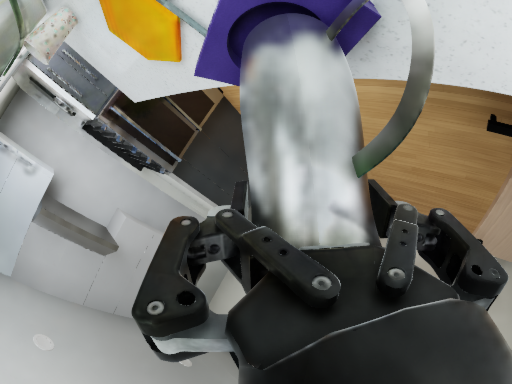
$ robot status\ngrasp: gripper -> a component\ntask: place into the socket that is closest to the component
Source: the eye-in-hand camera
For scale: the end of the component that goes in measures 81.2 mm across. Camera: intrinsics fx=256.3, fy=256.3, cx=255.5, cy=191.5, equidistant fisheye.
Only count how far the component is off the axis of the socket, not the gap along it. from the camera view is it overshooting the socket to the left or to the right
to the right
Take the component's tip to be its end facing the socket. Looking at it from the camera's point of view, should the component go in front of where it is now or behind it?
front
